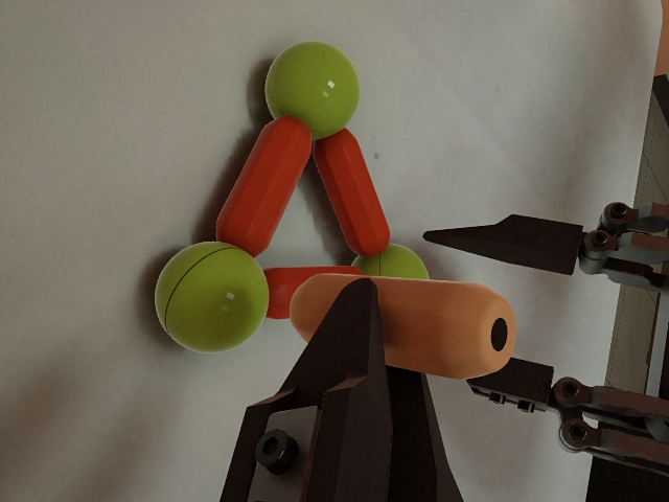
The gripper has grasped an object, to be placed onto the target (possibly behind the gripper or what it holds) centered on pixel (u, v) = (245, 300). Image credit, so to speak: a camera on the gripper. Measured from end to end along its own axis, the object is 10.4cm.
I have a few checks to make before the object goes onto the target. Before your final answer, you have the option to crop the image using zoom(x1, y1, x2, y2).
zoom(160, 200, 360, 400)
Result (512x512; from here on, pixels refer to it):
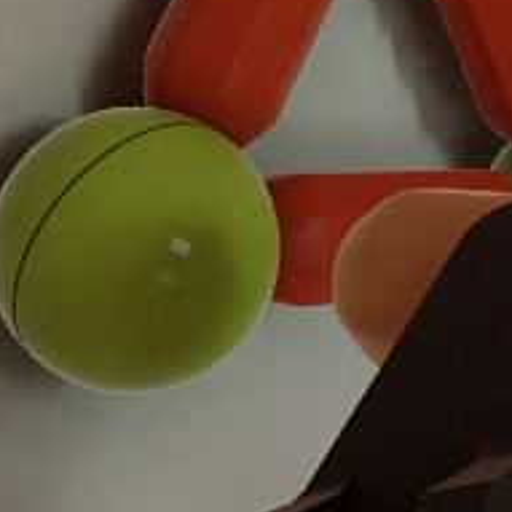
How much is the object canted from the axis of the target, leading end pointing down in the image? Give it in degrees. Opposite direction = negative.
-1
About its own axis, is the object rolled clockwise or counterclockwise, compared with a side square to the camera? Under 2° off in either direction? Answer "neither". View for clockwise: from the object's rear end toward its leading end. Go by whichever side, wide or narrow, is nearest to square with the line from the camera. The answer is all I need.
counterclockwise
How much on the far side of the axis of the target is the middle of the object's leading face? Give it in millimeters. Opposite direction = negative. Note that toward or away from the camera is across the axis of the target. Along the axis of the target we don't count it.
-4
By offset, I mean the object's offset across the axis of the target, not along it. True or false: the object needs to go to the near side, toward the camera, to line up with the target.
False
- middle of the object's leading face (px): (214, 256)
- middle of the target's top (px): (219, 257)
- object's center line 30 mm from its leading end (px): (405, 282)
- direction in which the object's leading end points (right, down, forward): [-0.71, -0.02, 0.71]
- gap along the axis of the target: 5 mm
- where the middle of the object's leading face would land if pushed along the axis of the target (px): (188, 253)
